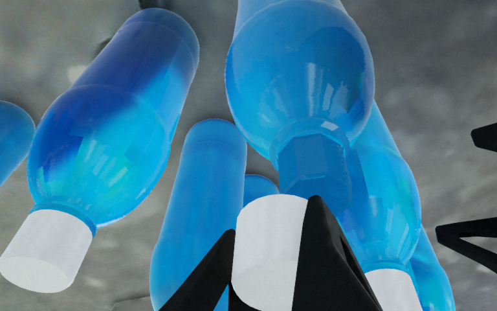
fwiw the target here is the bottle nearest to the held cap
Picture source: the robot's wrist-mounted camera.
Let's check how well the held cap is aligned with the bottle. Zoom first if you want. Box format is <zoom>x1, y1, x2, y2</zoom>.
<zoom>180, 41, 450, 311</zoom>
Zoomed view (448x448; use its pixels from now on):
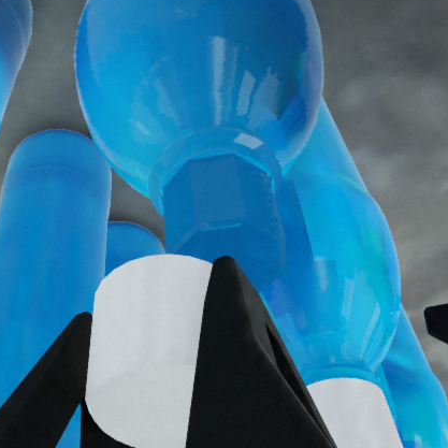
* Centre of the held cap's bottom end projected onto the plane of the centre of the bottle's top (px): [166, 290]
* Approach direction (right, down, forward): [0.03, -0.64, 0.77]
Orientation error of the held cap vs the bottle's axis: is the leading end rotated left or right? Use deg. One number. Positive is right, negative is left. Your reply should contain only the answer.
1
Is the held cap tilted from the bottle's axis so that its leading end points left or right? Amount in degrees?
Right, 1°
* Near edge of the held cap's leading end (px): [158, 254]
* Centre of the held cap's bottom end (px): [166, 306]
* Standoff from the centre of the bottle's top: 4.4 mm
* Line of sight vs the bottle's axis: 47°
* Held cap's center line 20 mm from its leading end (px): [170, 391]
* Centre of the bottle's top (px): [226, 262]
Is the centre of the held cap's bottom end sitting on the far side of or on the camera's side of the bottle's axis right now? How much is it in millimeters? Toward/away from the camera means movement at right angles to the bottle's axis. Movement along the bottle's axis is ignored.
Far side, 7.3 mm
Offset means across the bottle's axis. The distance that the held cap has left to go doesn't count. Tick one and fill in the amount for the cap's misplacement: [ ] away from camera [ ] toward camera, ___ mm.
Away from camera, 7.3 mm
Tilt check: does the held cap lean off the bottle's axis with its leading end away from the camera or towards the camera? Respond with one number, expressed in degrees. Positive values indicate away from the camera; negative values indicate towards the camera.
2
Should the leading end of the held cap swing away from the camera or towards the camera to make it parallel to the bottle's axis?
Towards
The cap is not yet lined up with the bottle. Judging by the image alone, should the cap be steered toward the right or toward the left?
Toward the right
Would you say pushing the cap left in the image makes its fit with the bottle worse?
Yes
